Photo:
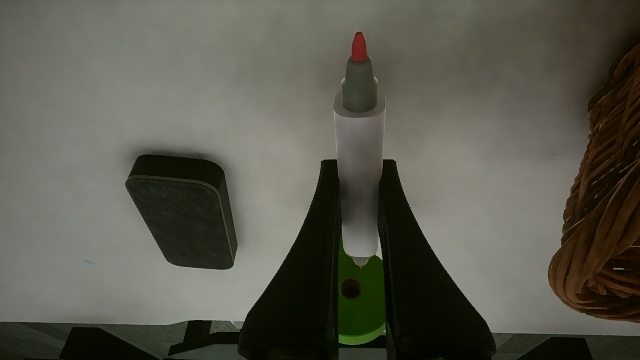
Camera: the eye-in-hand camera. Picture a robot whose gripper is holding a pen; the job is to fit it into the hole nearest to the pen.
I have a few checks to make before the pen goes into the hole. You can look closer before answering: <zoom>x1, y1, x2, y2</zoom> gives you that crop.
<zoom>330, 220, 430, 320</zoom>
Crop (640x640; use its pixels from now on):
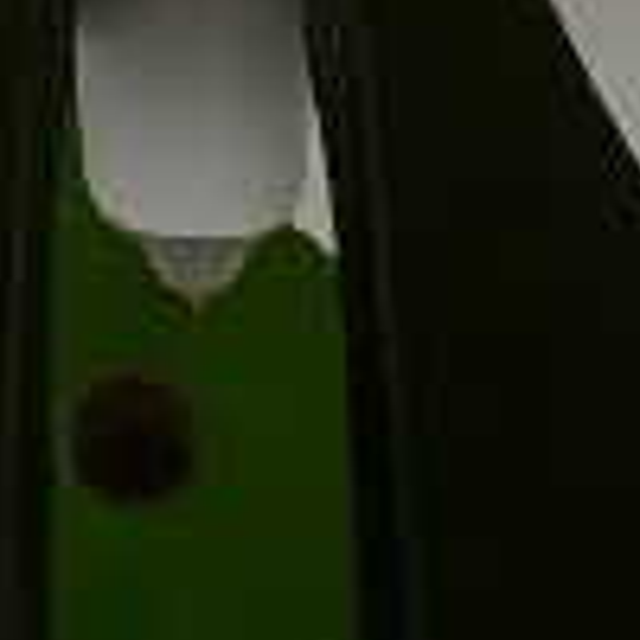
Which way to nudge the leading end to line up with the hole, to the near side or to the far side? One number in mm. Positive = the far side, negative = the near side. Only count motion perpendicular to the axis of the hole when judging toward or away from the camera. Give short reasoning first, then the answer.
Leading end at (197, 307), hole at (132, 438)
Gap along the axis ≈ 21.8 mm
Pushed straight in, it lands at (196, 412)
Its miss has a component of 26.3 px to the far side
Scale that way ≈ 11.08 px/mm
Offset = 26.3 / 11.08 = 2.4 mm
=> -2.4
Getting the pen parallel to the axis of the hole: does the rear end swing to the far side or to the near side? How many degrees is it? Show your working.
If it were straight, the pen would be seen about 24° from end-on
It's seen about 30° from end-on
Its rear end leans 30 - 24 = 6° to the far side, so its leading end points to the near side
=> near side, 6 degrees
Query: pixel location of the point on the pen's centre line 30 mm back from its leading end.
(195, 89)
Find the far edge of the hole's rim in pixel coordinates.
(131, 376)
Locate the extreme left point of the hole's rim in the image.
(68, 438)
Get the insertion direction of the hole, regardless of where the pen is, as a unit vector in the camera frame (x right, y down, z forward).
[0.09, 0.61, 0.79]
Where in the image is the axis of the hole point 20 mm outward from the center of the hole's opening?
(127, 344)
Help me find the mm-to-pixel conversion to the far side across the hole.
11.1
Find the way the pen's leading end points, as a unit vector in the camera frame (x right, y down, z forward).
[0.08, 0.69, 0.72]
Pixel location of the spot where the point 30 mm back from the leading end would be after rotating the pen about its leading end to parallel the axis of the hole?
(197, 127)
